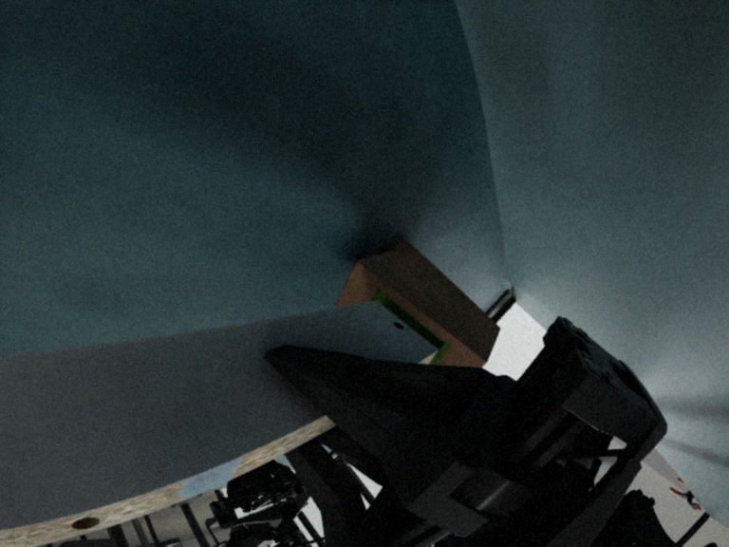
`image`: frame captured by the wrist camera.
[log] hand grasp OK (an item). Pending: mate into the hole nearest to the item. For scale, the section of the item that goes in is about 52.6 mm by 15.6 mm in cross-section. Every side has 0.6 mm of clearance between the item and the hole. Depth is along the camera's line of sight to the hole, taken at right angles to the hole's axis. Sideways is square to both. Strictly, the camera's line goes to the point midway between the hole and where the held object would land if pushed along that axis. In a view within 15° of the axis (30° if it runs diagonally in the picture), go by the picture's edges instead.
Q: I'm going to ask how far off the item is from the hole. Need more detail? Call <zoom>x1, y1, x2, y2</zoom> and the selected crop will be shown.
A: <zoom>30, 97, 480, 547</zoom>
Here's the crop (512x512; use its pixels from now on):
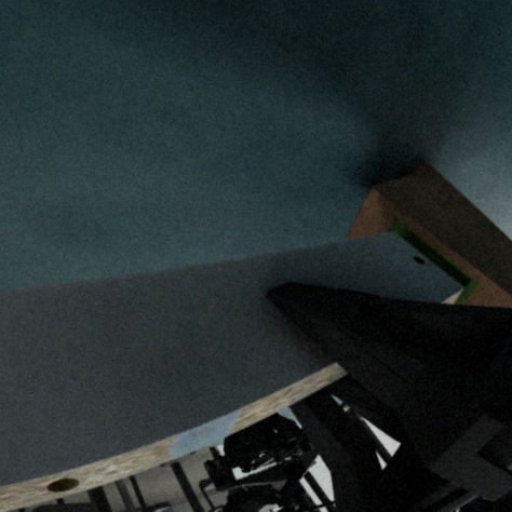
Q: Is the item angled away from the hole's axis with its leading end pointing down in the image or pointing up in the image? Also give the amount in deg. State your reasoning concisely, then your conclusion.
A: Leading end at (421, 269)
50 mm back along its center line: (367, 290)
If it were straight, that would be at (374, 306)
The difference has a component of 17.7 px up in the image
At about 2.22 px/mm, that's 17.7 / 2.22 = 8.0 mm
Its back end leans asin(8.0 / 50) = 9° that way, so its leading end points down in the image
Answer: down, 9°
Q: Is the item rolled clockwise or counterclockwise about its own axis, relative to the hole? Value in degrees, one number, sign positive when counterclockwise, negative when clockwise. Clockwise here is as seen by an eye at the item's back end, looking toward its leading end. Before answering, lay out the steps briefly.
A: Across its leading end, its midline runs from (388, 241) to (457, 298)
Matched to the hole, that would run from (389, 239) to (455, 300)
So it's rolled about 4° counterclockwise
Answer: 4
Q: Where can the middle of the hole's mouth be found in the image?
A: (428, 261)
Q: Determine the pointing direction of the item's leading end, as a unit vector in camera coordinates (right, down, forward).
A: [0.58, -0.03, 0.82]
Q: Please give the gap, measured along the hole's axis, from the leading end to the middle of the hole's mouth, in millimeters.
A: 13.2 mm
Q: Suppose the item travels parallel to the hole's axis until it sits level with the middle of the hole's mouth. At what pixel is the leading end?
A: (430, 261)
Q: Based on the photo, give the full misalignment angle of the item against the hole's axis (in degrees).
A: 10°
